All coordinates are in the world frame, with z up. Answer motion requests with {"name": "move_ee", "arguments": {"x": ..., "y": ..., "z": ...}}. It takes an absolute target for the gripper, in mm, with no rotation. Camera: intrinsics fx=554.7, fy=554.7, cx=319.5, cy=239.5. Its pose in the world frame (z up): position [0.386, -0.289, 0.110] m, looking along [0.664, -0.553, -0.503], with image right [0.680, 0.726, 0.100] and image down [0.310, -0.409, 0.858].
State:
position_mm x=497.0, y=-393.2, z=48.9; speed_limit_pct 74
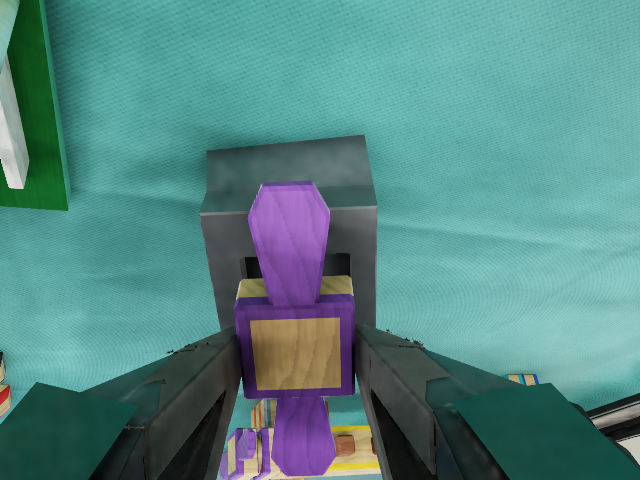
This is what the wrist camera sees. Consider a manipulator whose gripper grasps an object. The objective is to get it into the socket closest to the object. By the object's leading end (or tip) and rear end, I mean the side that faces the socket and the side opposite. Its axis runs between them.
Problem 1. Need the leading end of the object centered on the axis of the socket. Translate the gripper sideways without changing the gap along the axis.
{"name": "move_ee", "arguments": {"x": 500.5, "y": -397.5, "z": 51.6}}
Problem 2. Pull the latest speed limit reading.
74%
